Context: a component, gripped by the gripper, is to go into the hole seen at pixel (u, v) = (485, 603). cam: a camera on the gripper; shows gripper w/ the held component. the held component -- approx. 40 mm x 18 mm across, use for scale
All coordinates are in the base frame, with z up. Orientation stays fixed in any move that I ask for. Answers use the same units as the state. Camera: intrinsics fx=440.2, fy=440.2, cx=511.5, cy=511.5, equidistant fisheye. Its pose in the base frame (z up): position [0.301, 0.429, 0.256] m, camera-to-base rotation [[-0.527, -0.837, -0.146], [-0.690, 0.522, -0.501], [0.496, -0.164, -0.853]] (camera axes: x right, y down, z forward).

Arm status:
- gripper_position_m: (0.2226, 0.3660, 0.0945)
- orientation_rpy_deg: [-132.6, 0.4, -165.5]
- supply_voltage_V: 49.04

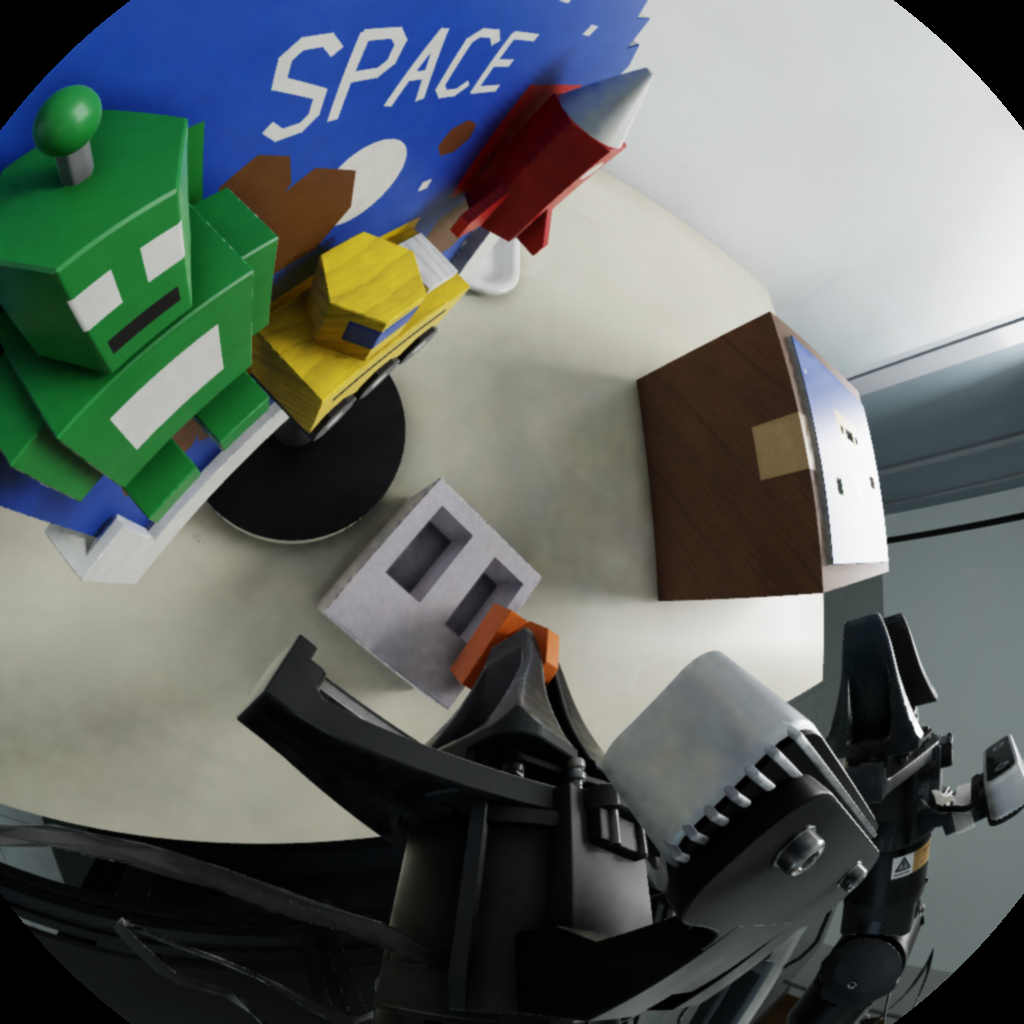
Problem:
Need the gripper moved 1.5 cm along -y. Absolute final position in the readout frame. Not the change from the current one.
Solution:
(0.2226, 0.3510, 0.0945)

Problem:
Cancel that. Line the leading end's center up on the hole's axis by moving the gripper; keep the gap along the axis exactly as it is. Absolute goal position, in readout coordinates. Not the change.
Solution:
(0.2372, 0.3508, 0.0945)
